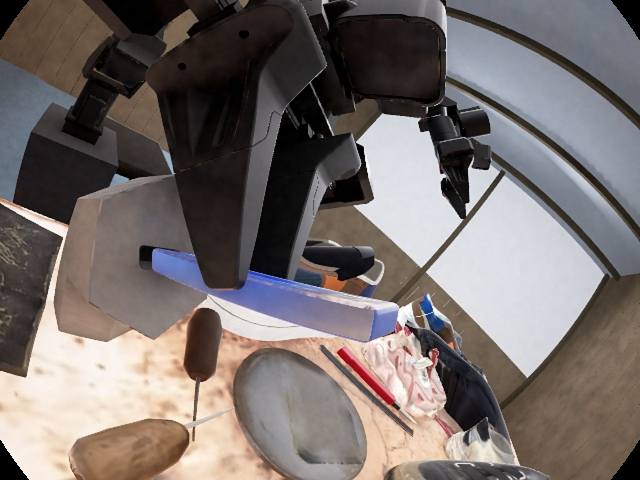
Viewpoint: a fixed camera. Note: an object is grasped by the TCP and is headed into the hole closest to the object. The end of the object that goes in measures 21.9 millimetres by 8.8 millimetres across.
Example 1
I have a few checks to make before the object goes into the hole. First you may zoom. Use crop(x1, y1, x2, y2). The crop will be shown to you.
crop(90, 150, 410, 470)
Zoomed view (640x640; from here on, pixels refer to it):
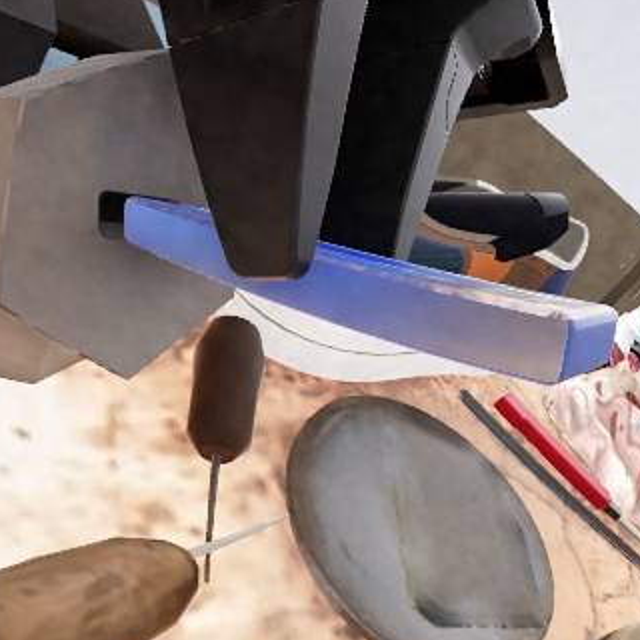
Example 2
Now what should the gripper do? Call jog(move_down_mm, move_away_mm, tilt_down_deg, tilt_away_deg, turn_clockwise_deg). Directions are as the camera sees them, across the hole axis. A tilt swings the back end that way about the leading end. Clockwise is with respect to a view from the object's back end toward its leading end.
jog(0.5, -0.1, 0, -2, -2)
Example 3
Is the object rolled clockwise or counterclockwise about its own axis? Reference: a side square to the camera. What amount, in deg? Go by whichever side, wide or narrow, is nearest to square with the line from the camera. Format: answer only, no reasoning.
Counterclockwise, 9 deg
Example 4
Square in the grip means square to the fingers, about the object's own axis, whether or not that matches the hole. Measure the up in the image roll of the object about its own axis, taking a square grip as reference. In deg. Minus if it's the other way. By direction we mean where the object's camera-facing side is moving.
-9
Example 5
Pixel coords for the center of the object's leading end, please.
(162, 223)
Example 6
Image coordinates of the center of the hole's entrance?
(142, 218)
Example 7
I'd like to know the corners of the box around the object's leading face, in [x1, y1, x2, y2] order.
[120, 195, 200, 247]
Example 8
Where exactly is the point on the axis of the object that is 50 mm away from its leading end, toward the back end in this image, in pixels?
(377, 291)
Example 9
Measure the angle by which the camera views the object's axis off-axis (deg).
38 deg
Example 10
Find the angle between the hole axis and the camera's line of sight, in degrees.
34 deg
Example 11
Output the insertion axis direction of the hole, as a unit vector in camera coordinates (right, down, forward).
[-0.91, -0.13, 0.39]
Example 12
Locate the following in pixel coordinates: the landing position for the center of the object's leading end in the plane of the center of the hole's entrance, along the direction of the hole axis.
(143, 216)
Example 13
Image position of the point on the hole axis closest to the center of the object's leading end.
(161, 225)
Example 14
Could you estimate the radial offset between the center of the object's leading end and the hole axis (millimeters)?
0 mm
